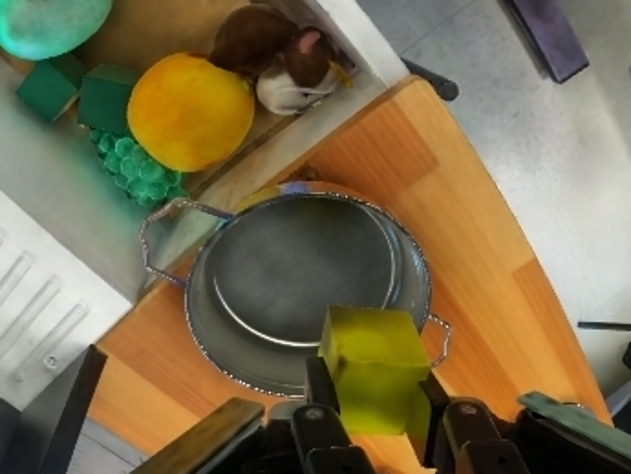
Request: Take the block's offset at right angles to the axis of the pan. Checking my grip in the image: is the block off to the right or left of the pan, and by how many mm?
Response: Right, 16.0 mm
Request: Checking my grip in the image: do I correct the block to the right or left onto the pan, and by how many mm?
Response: Left, 16.0 mm
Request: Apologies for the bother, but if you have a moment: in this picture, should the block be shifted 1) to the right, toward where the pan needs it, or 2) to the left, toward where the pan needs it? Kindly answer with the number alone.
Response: 2
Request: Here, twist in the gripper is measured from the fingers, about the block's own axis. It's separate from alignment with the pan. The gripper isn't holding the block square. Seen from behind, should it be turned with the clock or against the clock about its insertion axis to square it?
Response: It should be turned against the clock.
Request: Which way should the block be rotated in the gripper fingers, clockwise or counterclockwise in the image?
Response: Counterclockwise
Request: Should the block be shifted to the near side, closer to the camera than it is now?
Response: No
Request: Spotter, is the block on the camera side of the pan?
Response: Yes
